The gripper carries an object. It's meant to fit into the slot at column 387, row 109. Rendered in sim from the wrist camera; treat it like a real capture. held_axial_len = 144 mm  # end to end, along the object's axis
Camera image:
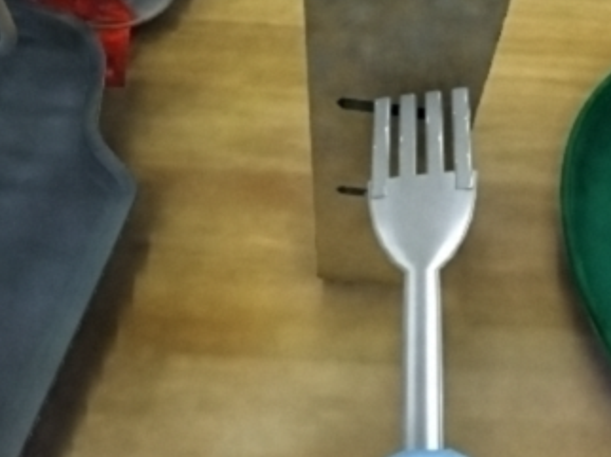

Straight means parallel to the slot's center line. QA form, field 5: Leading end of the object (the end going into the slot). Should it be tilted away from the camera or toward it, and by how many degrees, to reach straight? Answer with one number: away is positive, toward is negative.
9°
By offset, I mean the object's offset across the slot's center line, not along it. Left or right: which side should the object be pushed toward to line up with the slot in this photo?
left
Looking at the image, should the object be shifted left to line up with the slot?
Yes
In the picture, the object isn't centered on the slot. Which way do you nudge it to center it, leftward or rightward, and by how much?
Leftward, 6.0 mm
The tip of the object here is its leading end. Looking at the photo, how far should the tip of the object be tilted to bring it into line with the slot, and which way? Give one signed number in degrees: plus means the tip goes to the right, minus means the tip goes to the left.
6°
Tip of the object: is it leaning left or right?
Left.
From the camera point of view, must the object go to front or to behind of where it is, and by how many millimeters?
To behind, 10.4 mm
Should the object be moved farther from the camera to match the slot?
Yes
